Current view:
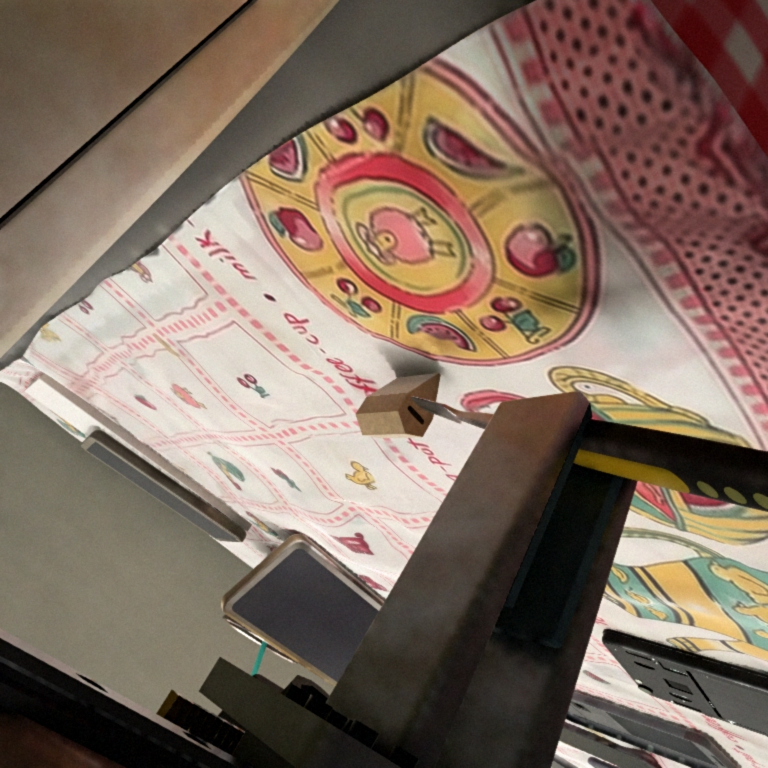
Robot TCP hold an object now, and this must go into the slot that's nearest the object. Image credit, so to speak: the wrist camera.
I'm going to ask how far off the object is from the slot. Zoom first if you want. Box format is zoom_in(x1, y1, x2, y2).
zoom_in(330, 320, 480, 470)
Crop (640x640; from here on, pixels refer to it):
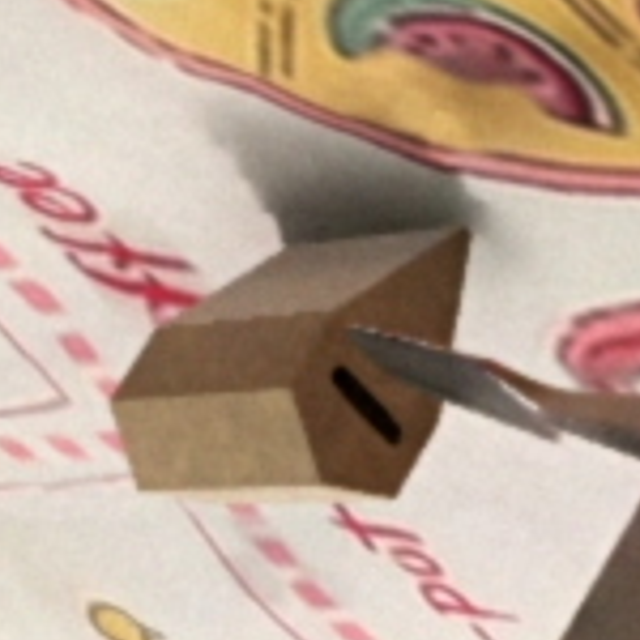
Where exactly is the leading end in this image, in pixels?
[365, 354]
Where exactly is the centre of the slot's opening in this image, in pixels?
[367, 405]
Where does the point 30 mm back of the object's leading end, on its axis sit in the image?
[589, 400]
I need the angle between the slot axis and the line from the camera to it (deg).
42°
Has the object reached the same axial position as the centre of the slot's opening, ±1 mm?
No
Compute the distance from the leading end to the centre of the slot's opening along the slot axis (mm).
5.0 mm
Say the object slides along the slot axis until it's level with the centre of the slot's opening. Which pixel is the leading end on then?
[320, 357]
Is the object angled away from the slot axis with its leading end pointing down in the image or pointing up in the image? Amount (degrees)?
Up, 8°
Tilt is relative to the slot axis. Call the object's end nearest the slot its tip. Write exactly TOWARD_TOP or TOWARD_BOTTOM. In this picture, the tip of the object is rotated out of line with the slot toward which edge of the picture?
TOWARD_TOP
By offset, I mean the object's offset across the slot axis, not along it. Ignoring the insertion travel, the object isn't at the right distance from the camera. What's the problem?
It's too close to the camera.
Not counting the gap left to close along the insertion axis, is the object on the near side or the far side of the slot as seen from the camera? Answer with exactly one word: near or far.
near
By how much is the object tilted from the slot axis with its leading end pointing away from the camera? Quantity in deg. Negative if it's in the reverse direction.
13
